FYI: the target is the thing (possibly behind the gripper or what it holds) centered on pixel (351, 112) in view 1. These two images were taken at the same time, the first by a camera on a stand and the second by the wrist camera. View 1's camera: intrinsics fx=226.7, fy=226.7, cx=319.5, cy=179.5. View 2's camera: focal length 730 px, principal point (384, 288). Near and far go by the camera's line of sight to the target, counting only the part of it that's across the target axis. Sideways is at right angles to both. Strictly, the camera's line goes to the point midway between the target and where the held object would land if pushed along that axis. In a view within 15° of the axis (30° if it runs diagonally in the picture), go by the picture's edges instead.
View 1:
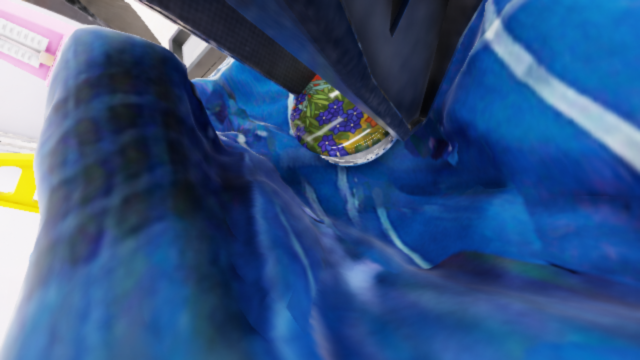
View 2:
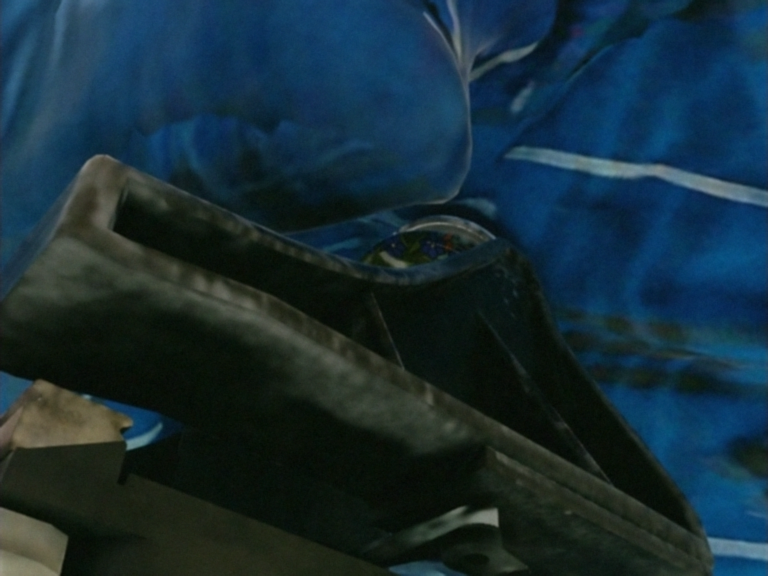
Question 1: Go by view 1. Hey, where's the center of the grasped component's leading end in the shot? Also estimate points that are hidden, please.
(345, 105)
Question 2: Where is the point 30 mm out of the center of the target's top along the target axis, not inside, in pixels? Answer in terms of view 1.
(307, 66)
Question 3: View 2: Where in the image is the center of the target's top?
(443, 297)
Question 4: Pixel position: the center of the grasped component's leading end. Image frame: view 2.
(432, 307)
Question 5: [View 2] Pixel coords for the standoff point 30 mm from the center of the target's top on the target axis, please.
(390, 340)
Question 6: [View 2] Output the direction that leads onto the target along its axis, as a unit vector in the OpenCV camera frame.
[0.46, -0.31, 0.83]
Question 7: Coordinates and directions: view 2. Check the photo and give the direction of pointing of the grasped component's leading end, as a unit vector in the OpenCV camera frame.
[0.29, -0.51, 0.81]
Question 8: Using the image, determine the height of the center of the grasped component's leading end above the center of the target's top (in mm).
6.5
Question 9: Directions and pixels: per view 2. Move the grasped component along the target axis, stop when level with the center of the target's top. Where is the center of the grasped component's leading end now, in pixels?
(442, 299)
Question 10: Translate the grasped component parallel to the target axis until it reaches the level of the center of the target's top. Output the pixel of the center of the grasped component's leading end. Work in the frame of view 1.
(353, 112)
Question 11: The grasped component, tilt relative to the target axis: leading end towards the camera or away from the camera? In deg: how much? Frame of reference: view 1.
5° towards
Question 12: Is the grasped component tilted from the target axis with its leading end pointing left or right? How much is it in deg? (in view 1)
14° left
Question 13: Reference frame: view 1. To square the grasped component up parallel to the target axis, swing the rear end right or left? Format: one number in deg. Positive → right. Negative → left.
-14
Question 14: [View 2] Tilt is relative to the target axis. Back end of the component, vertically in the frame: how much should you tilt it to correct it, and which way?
15°, up
